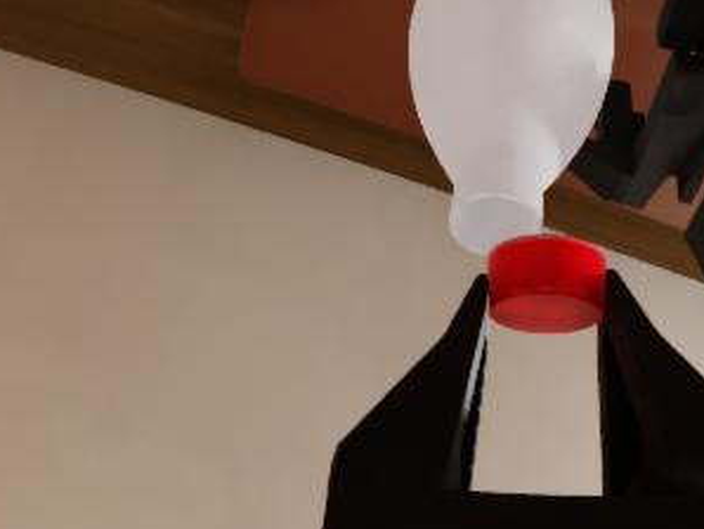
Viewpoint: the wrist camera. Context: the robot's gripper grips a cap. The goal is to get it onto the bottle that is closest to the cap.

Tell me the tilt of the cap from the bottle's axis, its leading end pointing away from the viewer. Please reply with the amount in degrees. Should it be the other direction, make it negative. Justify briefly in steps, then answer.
If it were straight, the cap would be seen about 50° from end-on
It's seen about 65° from end-on
Its back end leans 65 - 50 = 15° away from the viewer, so its leading end points toward the viewer
=> -15
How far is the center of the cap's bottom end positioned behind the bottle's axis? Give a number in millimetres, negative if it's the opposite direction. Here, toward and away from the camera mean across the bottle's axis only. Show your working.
Leading end at x=546, y=260, bottle at x=495, y=226
Gap along the axis ≈ 7.1 mm
Pushed straight on, it lands at x=547, y=240
Its miss has a component of 10.8 px away from the viewer
Scale that way ≈ 2.52 px/mm
Offset = 10.8 / 2.52 = 4.3 mm
=> 4.3
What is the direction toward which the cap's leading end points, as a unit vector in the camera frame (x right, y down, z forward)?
[0.05, -0.91, 0.42]
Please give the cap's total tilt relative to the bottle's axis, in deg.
15
